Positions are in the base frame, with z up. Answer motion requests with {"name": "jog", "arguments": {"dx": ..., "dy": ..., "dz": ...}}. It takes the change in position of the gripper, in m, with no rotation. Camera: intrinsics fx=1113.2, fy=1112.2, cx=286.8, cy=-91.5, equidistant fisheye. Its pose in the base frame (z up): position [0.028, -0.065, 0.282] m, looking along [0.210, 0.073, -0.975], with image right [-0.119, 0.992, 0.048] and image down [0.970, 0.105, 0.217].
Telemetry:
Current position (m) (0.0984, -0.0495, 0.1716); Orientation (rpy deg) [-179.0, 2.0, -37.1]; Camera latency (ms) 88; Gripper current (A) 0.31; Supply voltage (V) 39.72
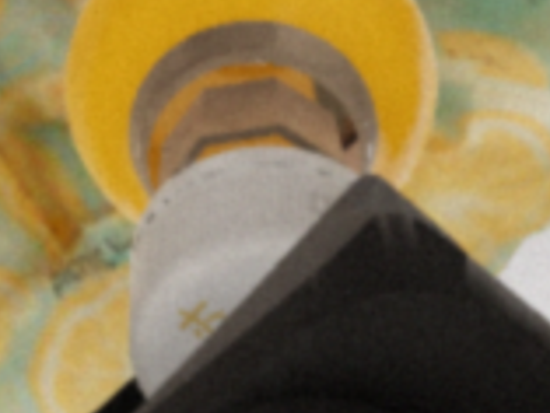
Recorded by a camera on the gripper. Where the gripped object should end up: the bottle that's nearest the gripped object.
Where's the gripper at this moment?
(0.0984, -0.0495, 0.1716)
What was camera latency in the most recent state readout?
88 ms
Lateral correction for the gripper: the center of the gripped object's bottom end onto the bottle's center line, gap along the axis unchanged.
{"name": "jog", "arguments": {"dx": -0.0002, "dy": -0.0005, "dz": 0.0000}}
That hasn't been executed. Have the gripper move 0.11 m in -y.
{"name": "jog", "arguments": {"dx": 0.0000, "dy": -0.1100, "dz": 0.0000}}
